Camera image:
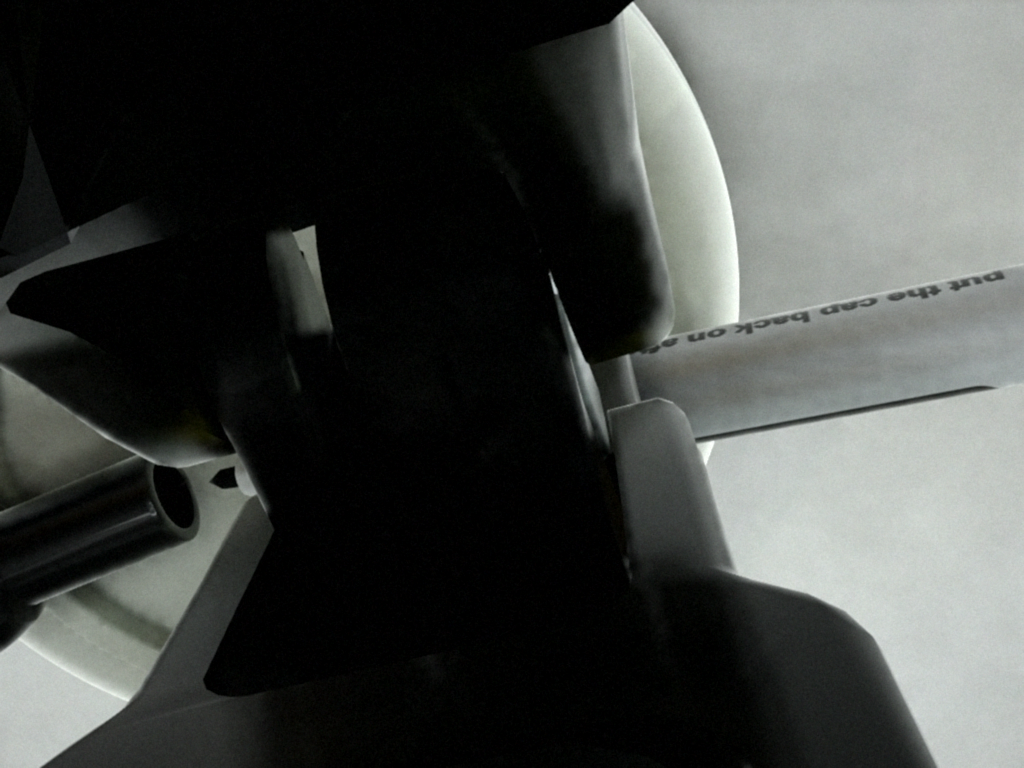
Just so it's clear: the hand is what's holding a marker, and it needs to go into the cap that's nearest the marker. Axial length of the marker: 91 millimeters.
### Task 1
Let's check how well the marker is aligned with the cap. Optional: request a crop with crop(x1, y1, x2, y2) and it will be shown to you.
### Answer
crop(110, 410, 270, 570)
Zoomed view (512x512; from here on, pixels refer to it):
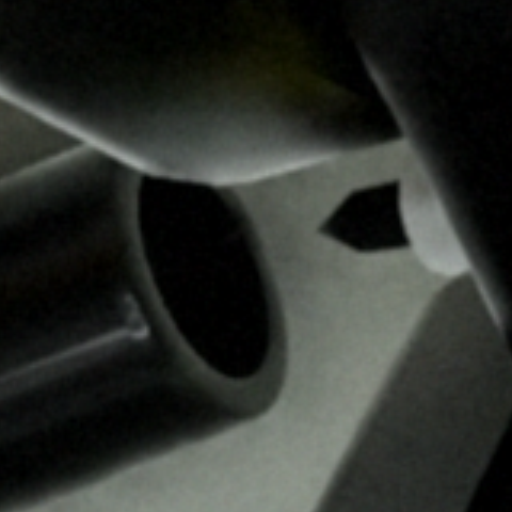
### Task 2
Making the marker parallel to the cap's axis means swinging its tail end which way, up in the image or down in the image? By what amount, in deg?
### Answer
up, 10 degrees
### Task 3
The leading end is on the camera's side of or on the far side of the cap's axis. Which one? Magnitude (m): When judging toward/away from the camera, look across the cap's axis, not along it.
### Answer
camera's side, 0.002 m
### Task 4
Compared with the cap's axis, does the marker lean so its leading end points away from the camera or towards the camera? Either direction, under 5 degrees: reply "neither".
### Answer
away
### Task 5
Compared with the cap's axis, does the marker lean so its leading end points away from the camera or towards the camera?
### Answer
away
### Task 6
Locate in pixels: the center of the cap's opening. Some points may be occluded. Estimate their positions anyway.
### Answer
(205, 268)
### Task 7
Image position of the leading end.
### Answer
(315, 230)
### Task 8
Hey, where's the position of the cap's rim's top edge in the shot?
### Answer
(159, 159)
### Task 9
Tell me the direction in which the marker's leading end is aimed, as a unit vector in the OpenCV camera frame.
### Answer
[-0.95, 0.19, 0.24]
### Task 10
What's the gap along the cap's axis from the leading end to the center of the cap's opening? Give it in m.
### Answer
0.005 m
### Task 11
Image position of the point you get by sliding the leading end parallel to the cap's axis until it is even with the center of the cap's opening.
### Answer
(183, 284)
